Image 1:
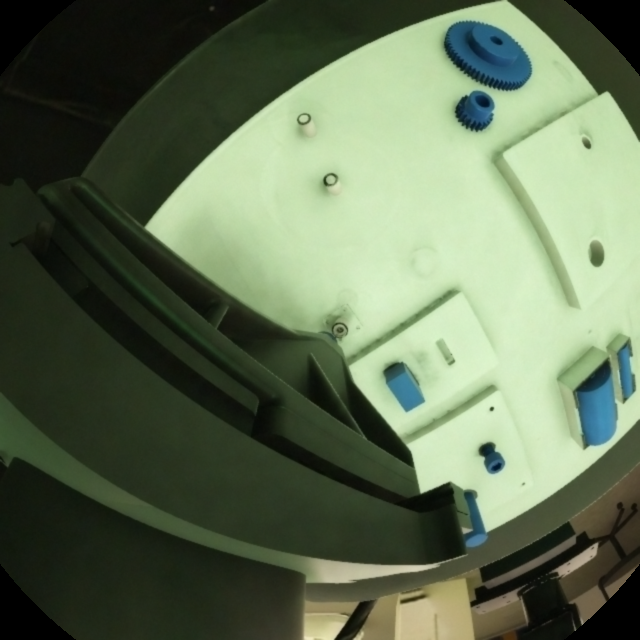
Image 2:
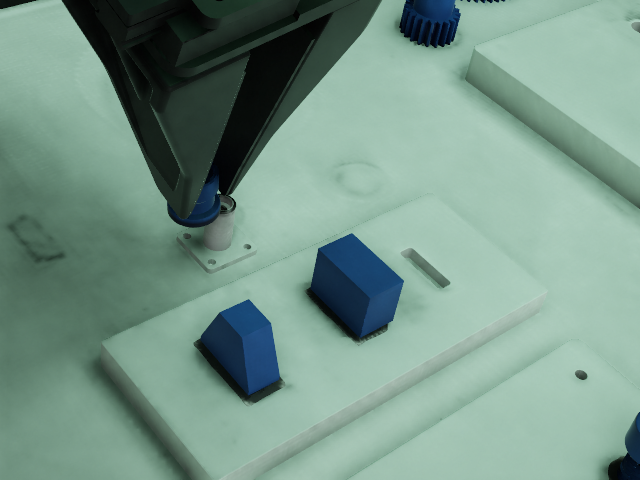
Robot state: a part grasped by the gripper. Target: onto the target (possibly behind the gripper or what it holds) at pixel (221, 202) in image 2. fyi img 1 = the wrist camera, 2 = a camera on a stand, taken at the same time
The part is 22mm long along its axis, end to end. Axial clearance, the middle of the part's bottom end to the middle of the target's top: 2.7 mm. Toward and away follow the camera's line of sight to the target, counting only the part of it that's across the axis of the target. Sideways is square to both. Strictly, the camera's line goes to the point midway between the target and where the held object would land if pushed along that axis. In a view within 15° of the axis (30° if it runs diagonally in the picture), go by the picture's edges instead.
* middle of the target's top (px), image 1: [339, 330]
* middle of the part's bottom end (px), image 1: [324, 344]
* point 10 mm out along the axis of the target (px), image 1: [337, 335]
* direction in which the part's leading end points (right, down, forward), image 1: [0.24, -0.28, 0.93]
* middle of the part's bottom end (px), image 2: [193, 209]
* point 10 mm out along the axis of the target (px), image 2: [224, 175]
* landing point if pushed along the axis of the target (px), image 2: [193, 217]
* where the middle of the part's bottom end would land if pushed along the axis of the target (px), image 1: [325, 342]
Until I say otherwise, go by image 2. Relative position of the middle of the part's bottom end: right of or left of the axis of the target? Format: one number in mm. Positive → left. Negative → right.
7.3
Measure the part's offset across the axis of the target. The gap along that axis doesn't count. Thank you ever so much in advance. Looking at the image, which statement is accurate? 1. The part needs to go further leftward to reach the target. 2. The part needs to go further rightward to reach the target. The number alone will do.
2
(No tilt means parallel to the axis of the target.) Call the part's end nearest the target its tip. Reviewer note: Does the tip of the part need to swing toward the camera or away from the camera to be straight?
The tip needs to swing 5° toward the camera.
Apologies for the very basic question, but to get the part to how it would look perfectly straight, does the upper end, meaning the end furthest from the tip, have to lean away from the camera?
Yes
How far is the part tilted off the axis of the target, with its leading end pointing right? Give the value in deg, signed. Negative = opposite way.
4
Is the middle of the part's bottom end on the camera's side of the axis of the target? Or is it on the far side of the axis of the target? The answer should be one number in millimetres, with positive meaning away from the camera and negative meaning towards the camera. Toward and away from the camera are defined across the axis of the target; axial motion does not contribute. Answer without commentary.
-7.1
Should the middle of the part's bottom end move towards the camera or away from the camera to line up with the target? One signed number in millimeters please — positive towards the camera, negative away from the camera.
-7.1
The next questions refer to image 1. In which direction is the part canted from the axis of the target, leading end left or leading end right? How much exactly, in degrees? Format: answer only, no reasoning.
right, 2°
